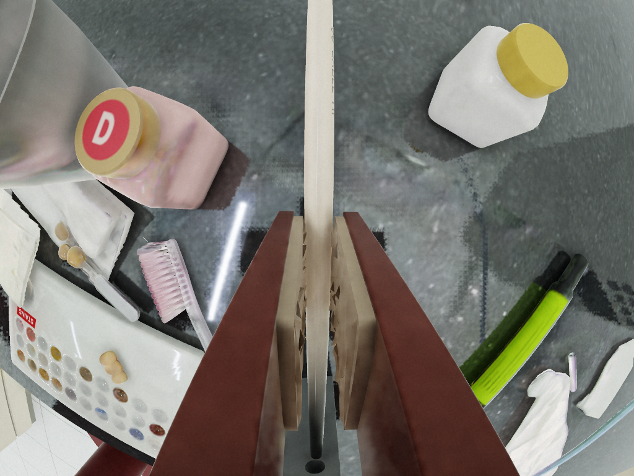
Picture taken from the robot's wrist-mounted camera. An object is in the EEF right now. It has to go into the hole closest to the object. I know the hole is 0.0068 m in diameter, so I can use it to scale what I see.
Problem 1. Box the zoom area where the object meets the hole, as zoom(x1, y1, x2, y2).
zoom(260, 366, 370, 476)
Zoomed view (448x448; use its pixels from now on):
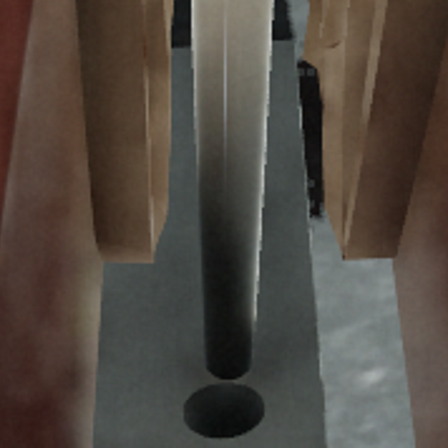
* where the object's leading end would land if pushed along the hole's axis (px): [228, 373]
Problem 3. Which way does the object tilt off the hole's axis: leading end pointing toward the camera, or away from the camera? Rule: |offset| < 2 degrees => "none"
away
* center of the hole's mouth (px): [223, 410]
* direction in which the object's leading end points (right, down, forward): [-0.01, 0.97, 0.23]
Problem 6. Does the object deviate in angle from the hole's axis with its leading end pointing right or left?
left
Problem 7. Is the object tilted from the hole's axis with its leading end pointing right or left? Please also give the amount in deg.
left, 4 degrees
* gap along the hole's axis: 0 mm
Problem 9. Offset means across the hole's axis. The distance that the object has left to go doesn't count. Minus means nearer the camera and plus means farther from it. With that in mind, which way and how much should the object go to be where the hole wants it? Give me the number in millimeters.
-5 mm
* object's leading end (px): [228, 370]
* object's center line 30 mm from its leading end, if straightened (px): [193, 96]
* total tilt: 10 degrees
